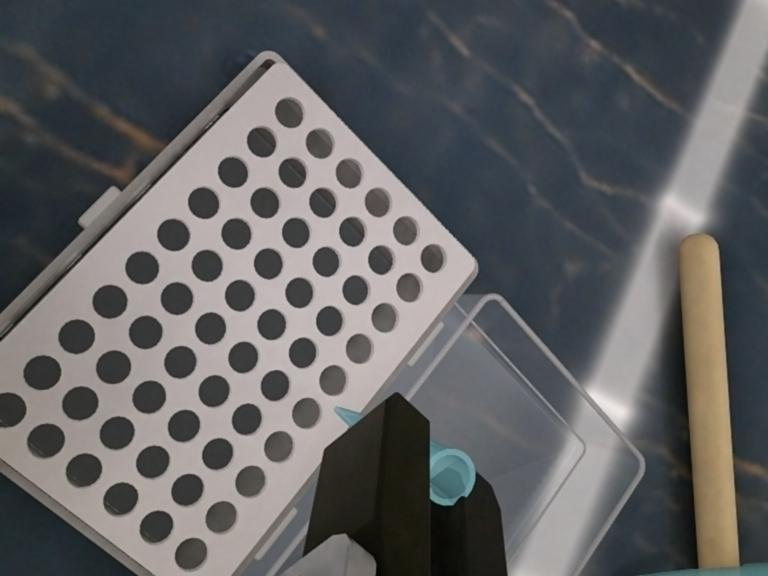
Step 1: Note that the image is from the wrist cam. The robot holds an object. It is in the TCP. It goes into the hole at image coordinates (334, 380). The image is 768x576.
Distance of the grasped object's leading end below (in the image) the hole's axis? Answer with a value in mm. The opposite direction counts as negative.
+7

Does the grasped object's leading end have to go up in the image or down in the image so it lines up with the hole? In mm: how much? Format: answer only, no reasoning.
up, 7 mm

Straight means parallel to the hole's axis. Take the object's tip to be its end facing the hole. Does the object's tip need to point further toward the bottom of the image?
Yes

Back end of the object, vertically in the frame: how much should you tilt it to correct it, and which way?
4°, up

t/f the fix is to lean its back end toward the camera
false

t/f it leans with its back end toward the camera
true
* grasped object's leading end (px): (336, 409)
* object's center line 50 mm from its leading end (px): (409, 451)
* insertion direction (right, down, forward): [-0.39, 0.03, 0.92]
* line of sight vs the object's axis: 18°
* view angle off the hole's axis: 20°

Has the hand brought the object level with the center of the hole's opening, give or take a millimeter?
no
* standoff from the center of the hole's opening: 5 mm
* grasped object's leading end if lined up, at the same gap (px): (340, 382)
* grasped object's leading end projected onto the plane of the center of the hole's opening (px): (330, 407)
